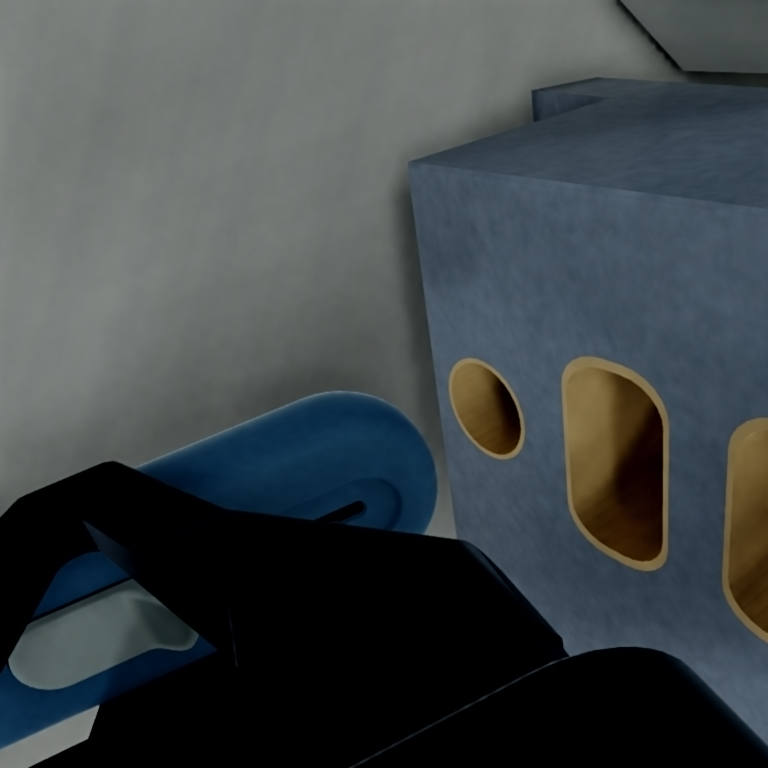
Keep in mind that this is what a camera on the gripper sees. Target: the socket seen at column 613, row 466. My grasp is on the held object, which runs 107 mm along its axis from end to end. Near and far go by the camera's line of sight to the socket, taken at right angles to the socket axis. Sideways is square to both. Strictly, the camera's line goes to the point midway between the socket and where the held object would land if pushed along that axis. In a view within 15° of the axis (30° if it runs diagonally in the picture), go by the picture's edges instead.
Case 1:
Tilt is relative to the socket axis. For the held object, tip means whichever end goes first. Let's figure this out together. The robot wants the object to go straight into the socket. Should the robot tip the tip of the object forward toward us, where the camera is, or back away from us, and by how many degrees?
Back away from us, 18 degrees.
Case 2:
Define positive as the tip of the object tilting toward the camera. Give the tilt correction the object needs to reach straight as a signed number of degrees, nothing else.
-18
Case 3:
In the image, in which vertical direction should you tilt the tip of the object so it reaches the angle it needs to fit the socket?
Up
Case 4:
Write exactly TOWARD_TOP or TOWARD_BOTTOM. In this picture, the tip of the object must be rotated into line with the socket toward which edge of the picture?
TOWARD_TOP
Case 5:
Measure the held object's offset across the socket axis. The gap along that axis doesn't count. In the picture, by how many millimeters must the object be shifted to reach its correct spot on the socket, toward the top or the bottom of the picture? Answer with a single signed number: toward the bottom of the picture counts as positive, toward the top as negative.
+17 mm
